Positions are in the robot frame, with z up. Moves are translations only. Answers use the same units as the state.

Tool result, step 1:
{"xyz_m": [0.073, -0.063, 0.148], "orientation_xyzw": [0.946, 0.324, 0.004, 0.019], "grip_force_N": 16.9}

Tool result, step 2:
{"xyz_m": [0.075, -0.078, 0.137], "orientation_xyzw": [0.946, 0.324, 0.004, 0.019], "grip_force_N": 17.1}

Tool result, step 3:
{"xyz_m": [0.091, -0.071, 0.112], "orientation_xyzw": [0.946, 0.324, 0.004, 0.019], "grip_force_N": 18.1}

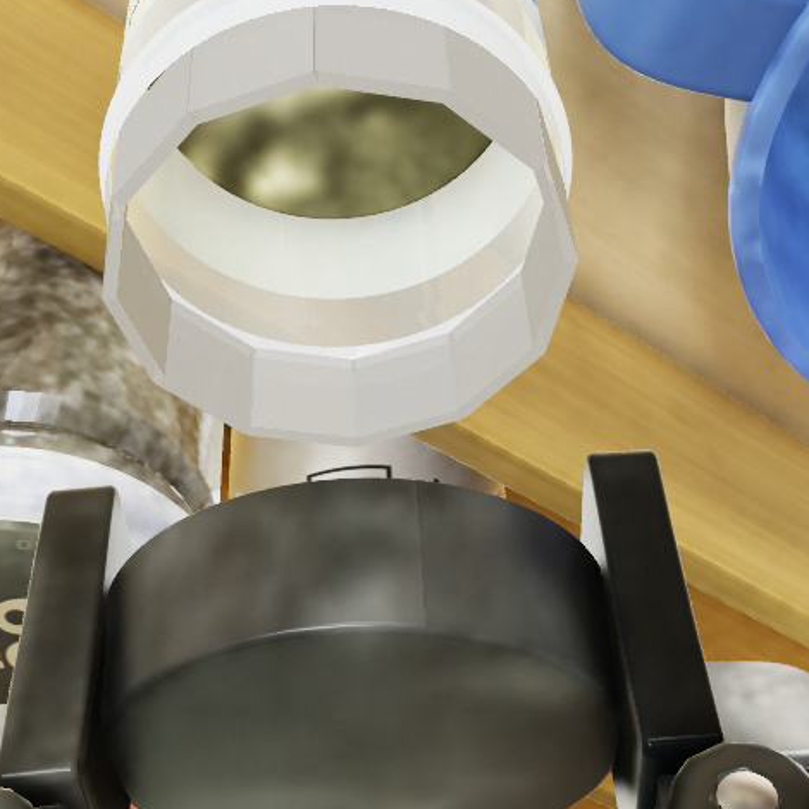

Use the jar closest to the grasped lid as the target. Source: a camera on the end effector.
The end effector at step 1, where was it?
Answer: [0.073, -0.063, 0.148]

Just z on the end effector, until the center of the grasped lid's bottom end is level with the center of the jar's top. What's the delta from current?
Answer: [0.000, 0.000, -0.018]
